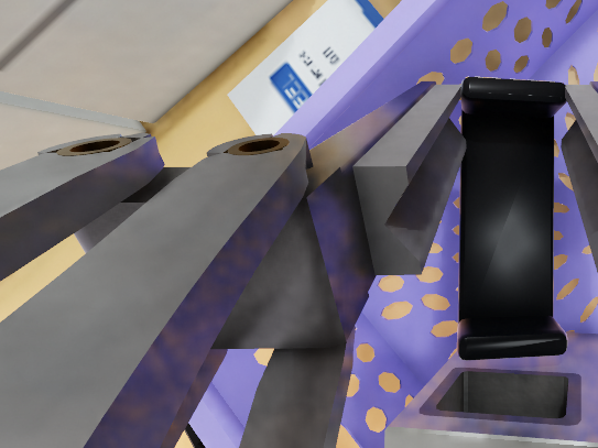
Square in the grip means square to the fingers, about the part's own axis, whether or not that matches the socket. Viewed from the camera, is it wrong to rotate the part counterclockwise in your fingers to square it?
Yes
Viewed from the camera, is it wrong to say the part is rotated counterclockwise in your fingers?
No
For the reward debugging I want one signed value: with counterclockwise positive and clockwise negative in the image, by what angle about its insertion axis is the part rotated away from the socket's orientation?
17°
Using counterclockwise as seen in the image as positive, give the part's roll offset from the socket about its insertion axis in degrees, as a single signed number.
17
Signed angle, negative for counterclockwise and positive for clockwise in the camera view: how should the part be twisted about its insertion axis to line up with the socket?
17°
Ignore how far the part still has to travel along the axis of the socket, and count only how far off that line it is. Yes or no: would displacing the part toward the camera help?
Yes
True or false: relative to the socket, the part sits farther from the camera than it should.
True
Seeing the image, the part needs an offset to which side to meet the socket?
The left
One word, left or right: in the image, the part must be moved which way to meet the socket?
left
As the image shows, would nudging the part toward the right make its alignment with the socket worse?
Yes
